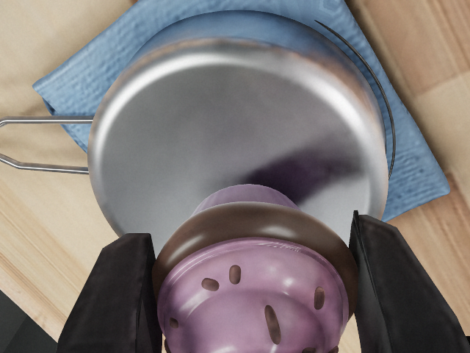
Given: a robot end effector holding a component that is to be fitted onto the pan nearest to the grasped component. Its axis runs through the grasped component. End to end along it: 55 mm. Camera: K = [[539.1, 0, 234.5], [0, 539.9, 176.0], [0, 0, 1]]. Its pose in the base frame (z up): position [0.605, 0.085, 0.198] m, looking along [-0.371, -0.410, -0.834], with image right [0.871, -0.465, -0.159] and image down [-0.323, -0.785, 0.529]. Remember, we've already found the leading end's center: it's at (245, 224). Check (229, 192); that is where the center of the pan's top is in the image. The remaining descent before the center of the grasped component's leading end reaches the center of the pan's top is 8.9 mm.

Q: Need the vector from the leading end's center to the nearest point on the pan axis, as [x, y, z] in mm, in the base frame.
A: [-3.3, 6.6, 0.0]
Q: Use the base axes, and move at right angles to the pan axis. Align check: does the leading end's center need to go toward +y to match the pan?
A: Yes
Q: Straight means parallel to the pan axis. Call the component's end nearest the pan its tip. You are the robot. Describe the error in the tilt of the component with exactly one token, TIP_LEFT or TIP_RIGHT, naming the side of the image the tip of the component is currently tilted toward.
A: TIP_LEFT
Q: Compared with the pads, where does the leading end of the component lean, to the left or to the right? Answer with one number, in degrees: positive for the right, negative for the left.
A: -1
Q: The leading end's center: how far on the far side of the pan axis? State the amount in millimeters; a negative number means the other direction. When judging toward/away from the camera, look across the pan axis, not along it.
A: +3
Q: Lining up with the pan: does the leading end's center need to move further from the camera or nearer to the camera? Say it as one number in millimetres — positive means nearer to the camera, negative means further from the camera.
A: +3
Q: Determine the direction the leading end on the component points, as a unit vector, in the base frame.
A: [-0.16, 0.14, -0.98]
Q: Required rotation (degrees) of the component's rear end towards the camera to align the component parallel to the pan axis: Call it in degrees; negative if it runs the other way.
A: 0
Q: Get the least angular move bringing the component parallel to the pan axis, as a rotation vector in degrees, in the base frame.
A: [-8, -9, 0]
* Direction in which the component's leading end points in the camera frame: [-0.05, -0.57, 0.82]
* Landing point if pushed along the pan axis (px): (249, 206)
